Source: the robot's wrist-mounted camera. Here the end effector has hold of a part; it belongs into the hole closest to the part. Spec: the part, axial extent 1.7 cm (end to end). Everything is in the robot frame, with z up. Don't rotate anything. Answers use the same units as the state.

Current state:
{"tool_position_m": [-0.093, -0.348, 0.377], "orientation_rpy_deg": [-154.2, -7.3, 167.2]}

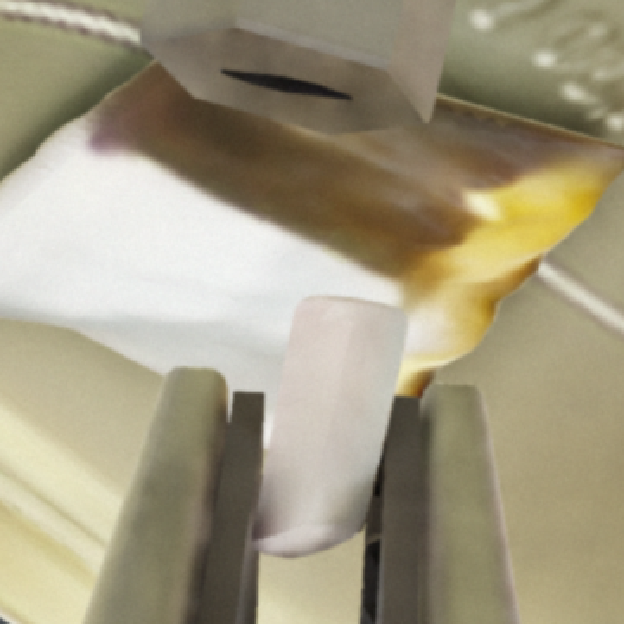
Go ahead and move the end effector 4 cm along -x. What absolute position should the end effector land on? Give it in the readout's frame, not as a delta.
[-0.133, -0.348, 0.377]
